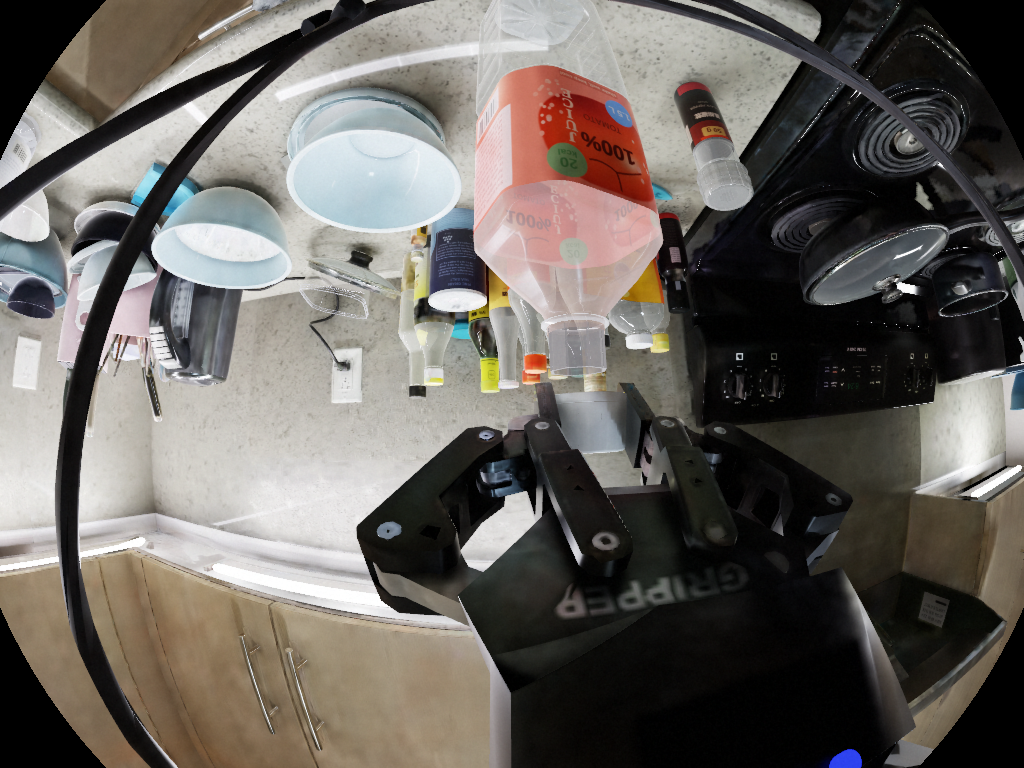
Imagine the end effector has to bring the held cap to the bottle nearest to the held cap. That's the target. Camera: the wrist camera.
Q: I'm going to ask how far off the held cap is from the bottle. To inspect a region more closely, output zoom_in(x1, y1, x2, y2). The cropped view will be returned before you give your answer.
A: zoom_in(500, 320, 680, 500)
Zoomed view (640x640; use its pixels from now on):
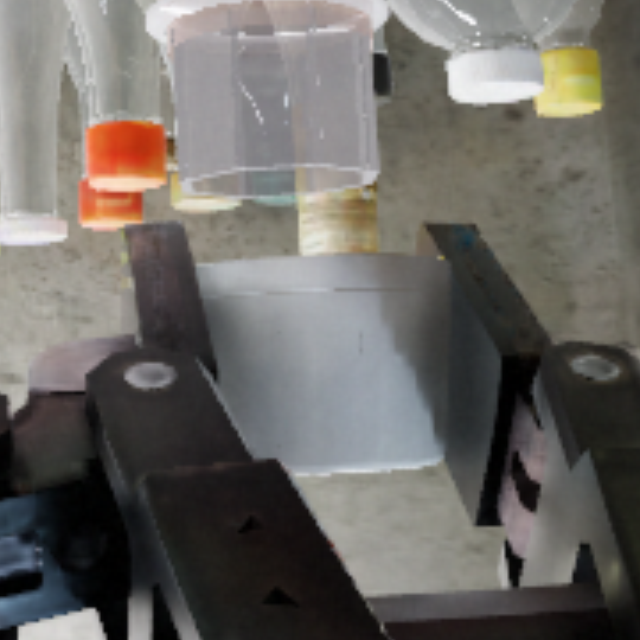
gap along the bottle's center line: 12.5 mm
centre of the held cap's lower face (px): [313, 268]
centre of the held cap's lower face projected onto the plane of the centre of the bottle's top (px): [307, 164]
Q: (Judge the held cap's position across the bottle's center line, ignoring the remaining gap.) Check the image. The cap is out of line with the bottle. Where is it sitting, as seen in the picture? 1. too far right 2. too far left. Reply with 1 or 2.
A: 1
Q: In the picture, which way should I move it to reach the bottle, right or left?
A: left
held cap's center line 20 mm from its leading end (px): [319, 438]
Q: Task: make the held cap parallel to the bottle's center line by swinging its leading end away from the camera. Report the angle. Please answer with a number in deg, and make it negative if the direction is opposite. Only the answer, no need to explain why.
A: -0.4
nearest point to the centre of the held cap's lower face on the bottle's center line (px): [283, 279]
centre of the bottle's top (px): [278, 182]
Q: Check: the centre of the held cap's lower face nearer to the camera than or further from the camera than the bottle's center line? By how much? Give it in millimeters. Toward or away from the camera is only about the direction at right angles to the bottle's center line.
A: Can't tell exactly from this view: somewhere between 22.0 mm nearer and 9.0 mm nearer. A closer look or another angle would help.
